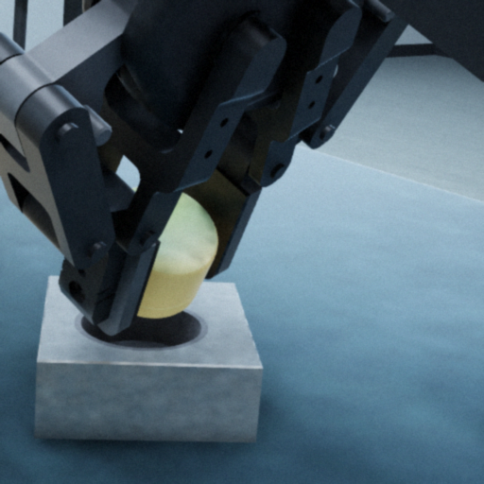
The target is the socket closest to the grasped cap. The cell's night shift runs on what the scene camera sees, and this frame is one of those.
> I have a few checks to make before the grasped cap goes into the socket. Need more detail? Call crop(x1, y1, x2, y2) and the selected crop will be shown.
crop(20, 150, 230, 360)
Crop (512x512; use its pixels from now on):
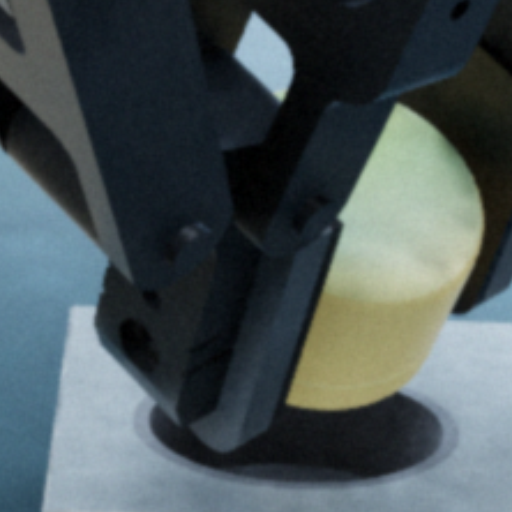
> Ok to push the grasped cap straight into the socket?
Not yet. Swing the grasped cap's top 14° to the left and 34° further from the camera, pivoting on its leading end. Then push it straight in.
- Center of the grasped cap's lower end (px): [305, 295]
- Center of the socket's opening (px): [297, 424]
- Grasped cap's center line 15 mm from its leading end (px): [341, 220]
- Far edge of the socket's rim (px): [300, 371]
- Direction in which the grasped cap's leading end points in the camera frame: [-0.34, 0.59, 0.73]
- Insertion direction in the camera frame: [-0.09, 0.95, 0.30]
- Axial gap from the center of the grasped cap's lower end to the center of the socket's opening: 16.5 mm
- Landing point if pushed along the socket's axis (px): [297, 426]
